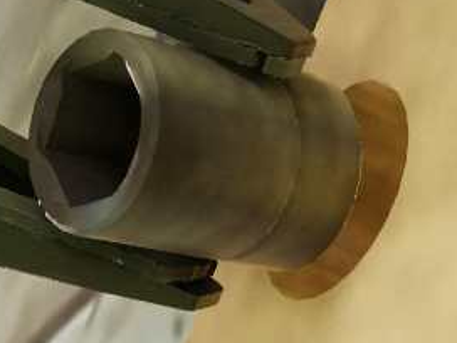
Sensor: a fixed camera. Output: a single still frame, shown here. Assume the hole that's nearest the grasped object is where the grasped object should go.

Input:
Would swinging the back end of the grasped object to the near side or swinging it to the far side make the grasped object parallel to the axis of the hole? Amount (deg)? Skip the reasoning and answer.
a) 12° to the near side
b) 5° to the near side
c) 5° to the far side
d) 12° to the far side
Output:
d
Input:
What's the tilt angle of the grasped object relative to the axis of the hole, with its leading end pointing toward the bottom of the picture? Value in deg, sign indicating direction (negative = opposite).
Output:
-10
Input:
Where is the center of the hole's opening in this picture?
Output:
[334, 189]
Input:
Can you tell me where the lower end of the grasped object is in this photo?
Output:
[298, 172]
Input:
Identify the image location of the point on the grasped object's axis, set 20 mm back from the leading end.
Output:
[190, 150]
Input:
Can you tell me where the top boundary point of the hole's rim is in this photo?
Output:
[384, 81]
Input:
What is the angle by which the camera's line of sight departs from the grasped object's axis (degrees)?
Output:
50
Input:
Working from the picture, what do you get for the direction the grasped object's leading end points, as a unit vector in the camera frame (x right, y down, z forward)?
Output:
[0.77, 0.16, 0.61]
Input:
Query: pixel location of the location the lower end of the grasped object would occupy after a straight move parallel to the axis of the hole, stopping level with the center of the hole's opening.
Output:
[333, 188]
